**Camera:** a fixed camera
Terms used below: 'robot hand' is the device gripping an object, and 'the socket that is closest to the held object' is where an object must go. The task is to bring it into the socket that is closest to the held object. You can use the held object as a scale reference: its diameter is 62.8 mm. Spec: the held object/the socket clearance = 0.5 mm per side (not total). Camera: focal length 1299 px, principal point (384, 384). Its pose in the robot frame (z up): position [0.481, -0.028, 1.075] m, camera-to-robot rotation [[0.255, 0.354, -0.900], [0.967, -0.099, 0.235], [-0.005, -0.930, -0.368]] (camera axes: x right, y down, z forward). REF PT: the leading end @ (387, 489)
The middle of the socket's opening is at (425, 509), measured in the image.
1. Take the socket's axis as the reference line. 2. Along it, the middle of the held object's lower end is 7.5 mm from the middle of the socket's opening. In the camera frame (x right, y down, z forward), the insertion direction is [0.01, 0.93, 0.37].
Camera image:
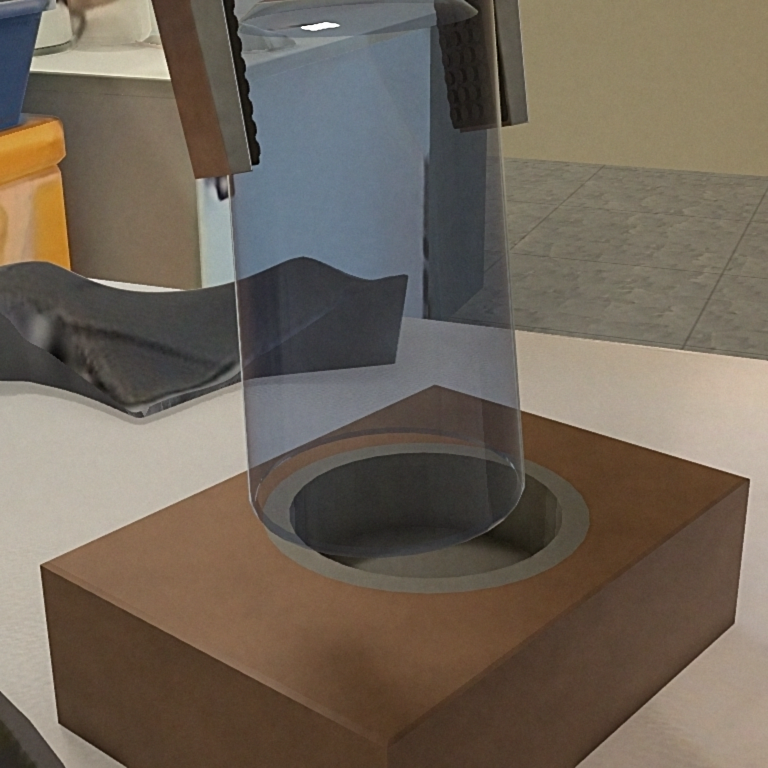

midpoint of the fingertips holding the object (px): (365, 155)
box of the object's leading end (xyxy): [251, 431, 524, 559]
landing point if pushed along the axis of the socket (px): (387, 518)
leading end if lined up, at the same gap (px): (425, 480)
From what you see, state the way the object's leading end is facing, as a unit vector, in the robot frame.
[-0.01, 0.06, -1.00]
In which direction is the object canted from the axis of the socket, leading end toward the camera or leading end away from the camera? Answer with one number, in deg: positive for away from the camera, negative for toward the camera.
1
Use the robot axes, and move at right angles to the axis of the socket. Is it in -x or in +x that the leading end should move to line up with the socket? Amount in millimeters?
2.2 mm -x
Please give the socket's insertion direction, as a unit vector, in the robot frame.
[0.00, 0.00, -1.00]
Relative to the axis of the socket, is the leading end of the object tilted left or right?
right
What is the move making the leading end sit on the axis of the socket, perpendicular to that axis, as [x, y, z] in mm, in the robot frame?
[-2.2, 9.8, 0.0]
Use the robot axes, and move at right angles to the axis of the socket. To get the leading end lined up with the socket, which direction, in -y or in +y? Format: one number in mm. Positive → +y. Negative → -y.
9.8
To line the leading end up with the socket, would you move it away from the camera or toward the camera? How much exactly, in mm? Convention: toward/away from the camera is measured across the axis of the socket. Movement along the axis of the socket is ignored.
4.8 mm away
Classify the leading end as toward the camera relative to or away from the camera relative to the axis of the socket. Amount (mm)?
4.8 mm toward
